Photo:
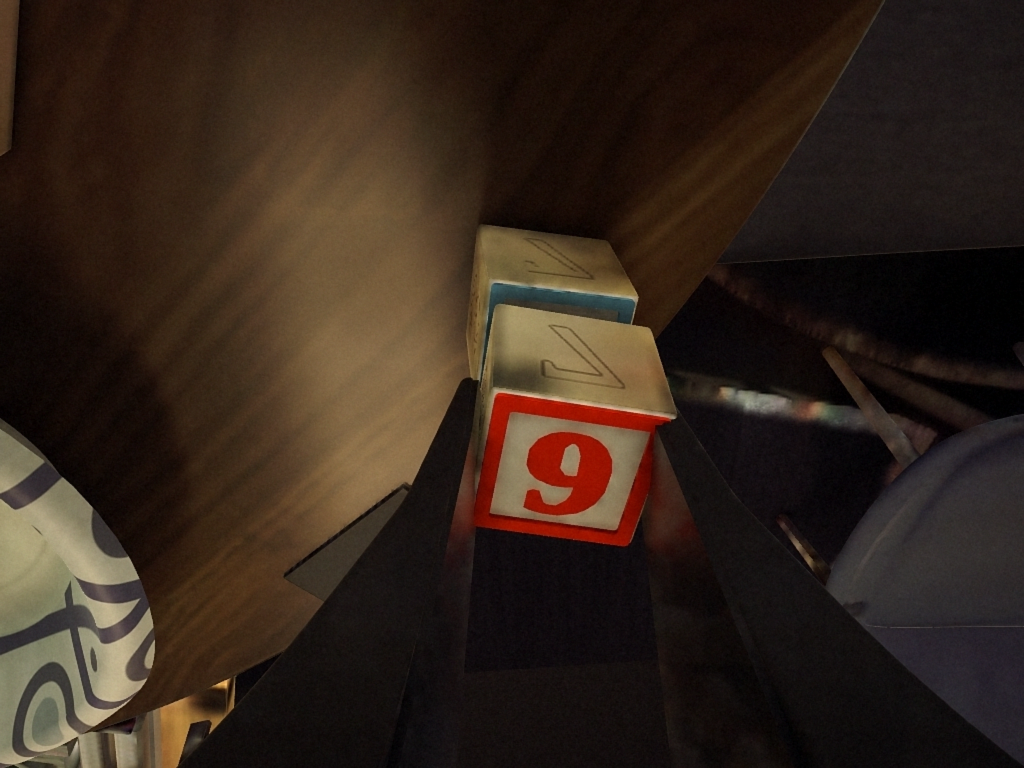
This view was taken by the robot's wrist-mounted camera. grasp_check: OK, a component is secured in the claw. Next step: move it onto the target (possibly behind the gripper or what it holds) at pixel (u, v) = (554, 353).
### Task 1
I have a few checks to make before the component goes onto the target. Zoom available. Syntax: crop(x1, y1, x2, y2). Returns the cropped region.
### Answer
crop(450, 210, 740, 500)
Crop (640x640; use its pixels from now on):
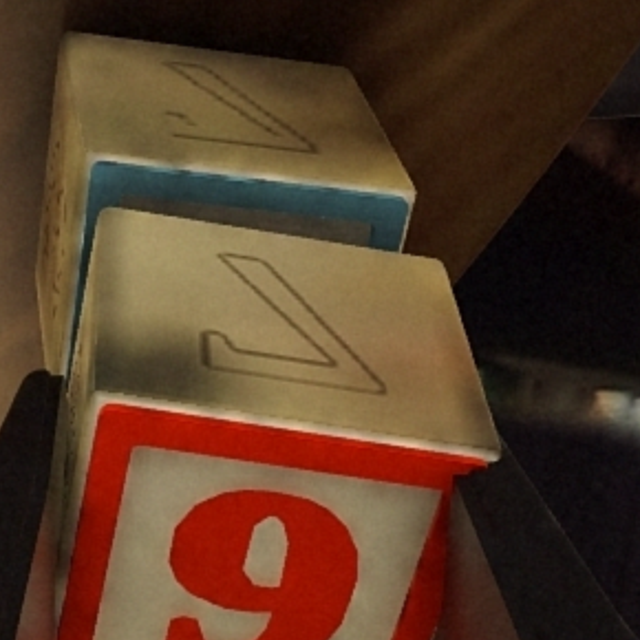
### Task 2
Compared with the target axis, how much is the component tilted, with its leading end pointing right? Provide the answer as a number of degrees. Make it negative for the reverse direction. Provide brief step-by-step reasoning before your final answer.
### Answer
Leading end at (239, 373)
20 mm back along its center line: (247, 518)
If it were straight, that would be at (269, 517)
The difference has a component of 22.2 px left
At about 12.73 px/mm, that's 22.2 / 12.73 = 1.7 mm
Its tail end leans asin(1.7 / 20) = 5° that way, so its leading end points right
=> 5
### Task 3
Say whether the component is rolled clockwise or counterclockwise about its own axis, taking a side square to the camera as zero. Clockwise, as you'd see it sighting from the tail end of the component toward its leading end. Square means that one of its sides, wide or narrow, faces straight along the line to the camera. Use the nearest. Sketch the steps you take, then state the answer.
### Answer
Across its leading end, its midline runs from (74, 349) to (402, 397)
Square to the camera, that would run from (73, 382) to (407, 364)
So it's rolled about 14° clockwise
=> clockwise
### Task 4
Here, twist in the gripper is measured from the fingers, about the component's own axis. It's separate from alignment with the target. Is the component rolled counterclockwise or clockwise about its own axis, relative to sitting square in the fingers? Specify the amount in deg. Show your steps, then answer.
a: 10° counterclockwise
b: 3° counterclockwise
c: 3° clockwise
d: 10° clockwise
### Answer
Across its leading end, its midline runs from (74, 349) to (402, 397)
Square in the fingers, that would run from (72, 373) to (406, 373)
So it's rolled about 10° clockwise
=> d
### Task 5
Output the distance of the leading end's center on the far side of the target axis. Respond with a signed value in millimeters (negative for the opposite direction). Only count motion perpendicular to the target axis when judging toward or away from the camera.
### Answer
2.5
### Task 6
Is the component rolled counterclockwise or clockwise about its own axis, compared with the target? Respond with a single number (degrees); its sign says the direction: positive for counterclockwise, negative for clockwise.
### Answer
-1
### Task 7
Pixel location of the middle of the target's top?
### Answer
(229, 316)
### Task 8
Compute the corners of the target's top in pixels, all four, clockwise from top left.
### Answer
(92, 163), (420, 197), (350, 451), (53, 427)
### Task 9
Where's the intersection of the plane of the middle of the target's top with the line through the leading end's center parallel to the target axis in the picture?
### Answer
(232, 339)
